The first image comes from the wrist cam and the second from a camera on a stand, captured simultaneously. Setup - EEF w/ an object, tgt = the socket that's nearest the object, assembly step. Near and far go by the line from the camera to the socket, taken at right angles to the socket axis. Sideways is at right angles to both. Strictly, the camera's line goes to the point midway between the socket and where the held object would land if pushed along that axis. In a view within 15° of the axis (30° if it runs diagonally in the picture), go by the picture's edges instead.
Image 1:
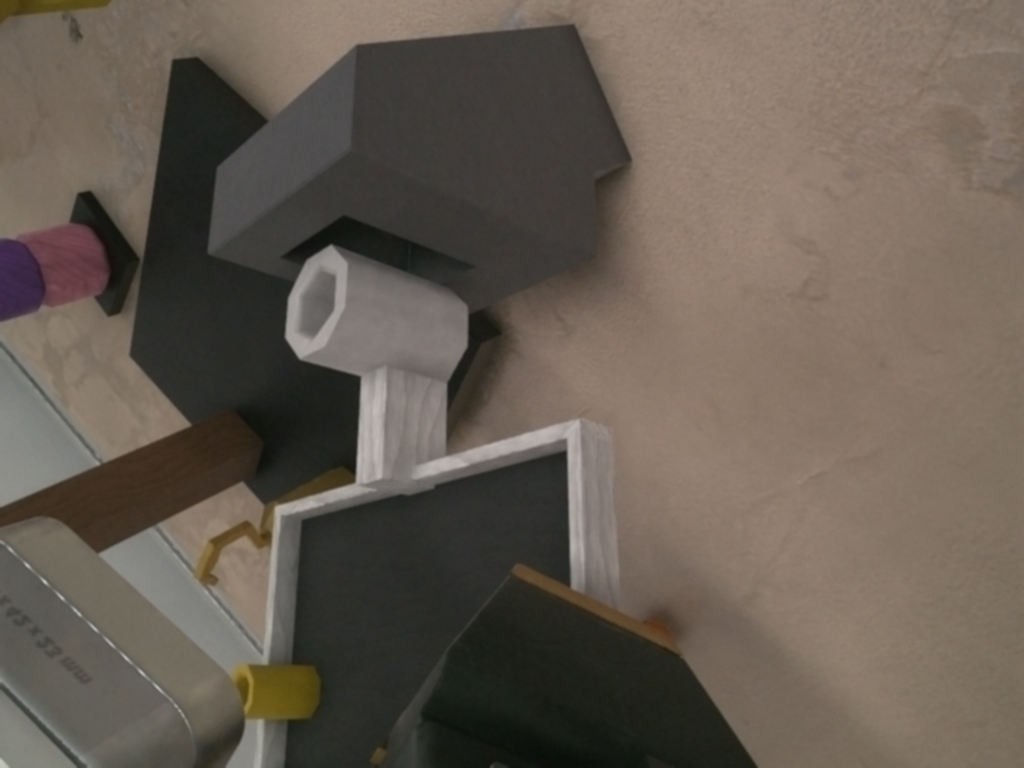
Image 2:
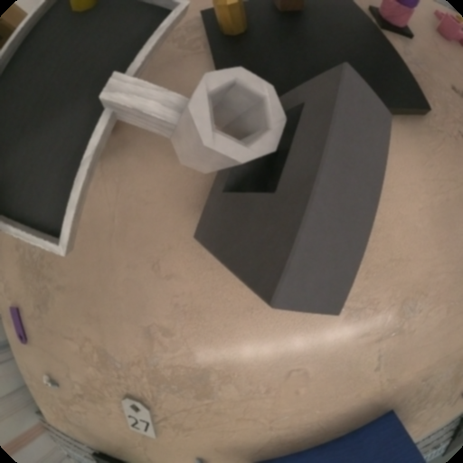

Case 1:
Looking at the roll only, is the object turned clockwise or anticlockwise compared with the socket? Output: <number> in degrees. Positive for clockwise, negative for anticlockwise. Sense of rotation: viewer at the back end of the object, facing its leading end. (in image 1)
1
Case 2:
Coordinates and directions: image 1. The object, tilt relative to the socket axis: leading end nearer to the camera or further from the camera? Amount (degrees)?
0 degrees
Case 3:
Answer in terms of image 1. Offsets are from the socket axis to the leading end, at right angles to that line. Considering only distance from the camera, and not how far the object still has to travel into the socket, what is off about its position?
It is too far from the camera
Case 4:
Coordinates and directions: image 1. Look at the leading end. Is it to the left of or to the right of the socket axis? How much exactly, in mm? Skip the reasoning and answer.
right, 1 mm
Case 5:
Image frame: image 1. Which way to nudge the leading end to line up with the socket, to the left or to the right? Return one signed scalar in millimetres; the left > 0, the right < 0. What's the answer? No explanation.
1
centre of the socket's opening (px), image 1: (378, 262)
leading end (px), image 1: (380, 274)
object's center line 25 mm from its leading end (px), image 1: (377, 354)
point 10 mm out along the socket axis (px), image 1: (377, 294)
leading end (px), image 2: (252, 145)
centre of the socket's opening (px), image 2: (256, 153)
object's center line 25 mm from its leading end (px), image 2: (195, 117)
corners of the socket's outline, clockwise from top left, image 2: (245, 131), (305, 101), (275, 193), (221, 192)
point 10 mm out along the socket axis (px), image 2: (234, 141)
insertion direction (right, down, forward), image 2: [0.86, 0.31, 0.40]
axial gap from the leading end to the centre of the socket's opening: 2 mm
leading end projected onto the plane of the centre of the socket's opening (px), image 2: (255, 147)
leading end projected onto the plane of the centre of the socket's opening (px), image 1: (380, 269)
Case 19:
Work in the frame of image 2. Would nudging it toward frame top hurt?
Yes
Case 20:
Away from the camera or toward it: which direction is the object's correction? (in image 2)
Toward the camera.
